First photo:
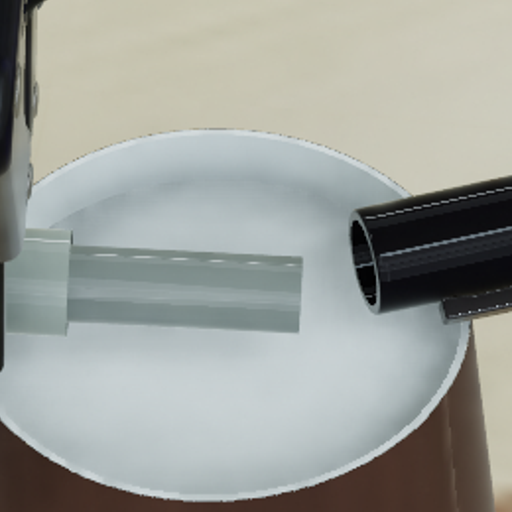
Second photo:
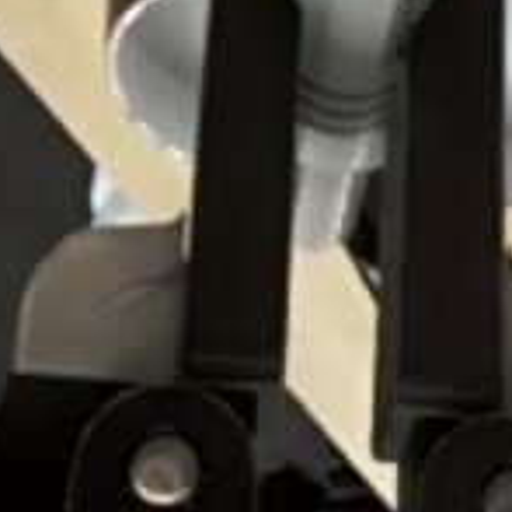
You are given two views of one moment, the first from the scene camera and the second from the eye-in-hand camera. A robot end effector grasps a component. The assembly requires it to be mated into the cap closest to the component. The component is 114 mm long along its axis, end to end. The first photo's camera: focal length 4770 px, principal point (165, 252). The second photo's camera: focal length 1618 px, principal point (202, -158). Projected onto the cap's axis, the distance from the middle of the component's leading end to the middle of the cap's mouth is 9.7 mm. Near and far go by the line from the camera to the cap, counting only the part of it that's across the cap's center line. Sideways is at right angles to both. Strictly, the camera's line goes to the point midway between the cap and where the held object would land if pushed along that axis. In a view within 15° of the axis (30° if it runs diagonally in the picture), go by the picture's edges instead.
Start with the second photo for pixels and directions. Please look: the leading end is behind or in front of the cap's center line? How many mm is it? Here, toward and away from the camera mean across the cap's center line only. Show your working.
The second photo: leading end at (313, 212), cap at (390, 214)
The first photo: leading end at (300, 295), cap at (364, 262)
Let g be the gap along the axis, d the offset away from the second photo's camera, and s the offset to the right in the second photo
s ≈ -7.4 mm
In the second photo it looks 3.8 mm out along the axis: 0.45 g + 0.89 d + 0.04 s = 3.8
In the first photo it looks 7.9 mm out along the axis: 0.98 g + 0.07 d + 0.2 s = 7.9
Solving: g = 9.6 mm, d = -0.2 mm
Answer: In front, 0.2 mm
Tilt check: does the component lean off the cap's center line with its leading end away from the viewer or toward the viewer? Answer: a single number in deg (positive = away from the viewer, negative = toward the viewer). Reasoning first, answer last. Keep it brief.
Leading end at (313, 212)
30 mm back along its center line: (336, 95)
If it were straight, that would be at (237, 79)
The difference has a component of 52.7 px toward the viewer
At about 9.21 px/mm, that's 52.7 / 9.21 = 5.7 mm
Its rear end leans asin(5.7 / 30) = 11° that way, so its leading end points away from the viewer
Answer: +11
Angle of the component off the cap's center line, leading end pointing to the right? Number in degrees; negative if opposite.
-14
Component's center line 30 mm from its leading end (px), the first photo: (41, 282)
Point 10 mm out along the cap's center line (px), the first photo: (282, 280)
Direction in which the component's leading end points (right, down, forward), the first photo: [1.00, 0.05, -0.01]
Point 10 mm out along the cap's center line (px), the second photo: (371, 176)
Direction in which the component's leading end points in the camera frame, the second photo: [-0.01, 0.55, 0.84]
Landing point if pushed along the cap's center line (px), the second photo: (334, 248)
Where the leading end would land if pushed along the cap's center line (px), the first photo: (380, 278)
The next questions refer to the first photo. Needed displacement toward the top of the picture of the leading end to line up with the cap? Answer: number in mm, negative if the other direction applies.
+2.1
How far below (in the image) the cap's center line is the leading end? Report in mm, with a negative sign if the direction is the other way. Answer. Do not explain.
+2.1
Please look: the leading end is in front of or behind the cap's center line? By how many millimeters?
In front, 7.1 mm
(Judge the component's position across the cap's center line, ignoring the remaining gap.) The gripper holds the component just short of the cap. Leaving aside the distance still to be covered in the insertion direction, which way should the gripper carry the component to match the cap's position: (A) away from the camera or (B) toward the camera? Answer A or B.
A
